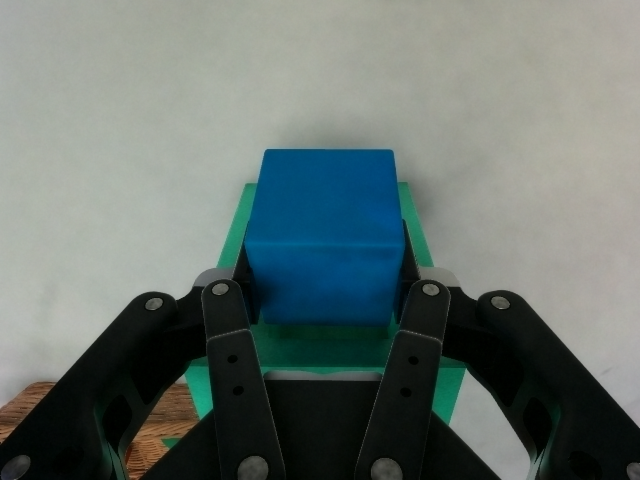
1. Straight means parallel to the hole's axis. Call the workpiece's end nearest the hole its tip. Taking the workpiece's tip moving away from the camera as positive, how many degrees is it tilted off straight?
12°
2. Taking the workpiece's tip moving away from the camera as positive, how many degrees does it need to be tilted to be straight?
-12°
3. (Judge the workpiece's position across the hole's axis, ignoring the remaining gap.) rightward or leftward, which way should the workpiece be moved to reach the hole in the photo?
rightward
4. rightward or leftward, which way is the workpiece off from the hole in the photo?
leftward
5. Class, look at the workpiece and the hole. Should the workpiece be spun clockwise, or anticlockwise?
anticlockwise
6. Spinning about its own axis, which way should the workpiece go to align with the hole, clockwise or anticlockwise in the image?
It should go anticlockwise.
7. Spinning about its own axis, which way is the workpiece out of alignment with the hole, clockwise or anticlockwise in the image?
It's out clockwise.
